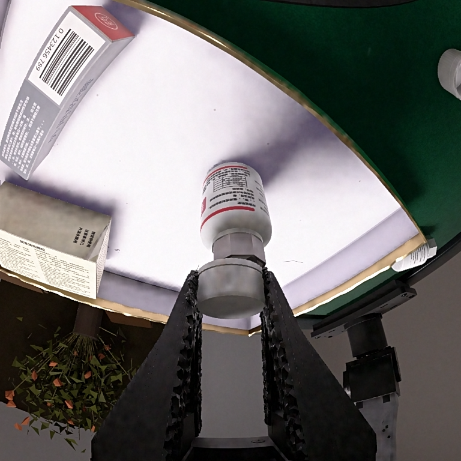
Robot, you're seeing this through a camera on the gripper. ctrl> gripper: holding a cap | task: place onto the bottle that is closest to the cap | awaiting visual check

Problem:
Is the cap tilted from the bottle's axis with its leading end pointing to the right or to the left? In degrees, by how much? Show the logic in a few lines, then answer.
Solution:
Leading end at (230, 276)
10 mm back along its center line: (230, 297)
If it were straight, that would be at (231, 297)
The difference has a component of 0.8 px to the left
At about 2.41 px/mm, that's 0.8 / 2.41 = 0.3 mm
Its back end leans asin(0.3 / 10) = 2° that way, so its leading end points to the right
Answer: Right, 2 deg

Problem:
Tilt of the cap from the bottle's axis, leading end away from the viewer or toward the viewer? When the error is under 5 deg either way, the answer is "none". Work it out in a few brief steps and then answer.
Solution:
If it were straight, the cap would be seen about 62° from end-on
It's seen about 61° from end-on
Its back end leans 62 - 61 = 1° toward the viewer, so its leading end points away from the viewer
Answer: none

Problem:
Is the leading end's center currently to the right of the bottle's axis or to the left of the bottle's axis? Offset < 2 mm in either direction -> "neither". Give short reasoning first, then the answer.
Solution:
Leading end at (230, 276), bottle at (239, 268)
Gap along the axis ≈ 3.5 mm
Pushed straight on, it lands at (230, 269)
Its miss has a component of 9.2 px to the left
Scale that way ≈ 2.25 px/mm
Offset = 9.2 / 2.25 = 4.1 mm
Answer: Left
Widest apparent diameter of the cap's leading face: 68 px
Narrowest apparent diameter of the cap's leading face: 33 px
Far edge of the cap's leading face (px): (232, 290)
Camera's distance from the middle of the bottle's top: 10.3 cm
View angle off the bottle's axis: 60 deg
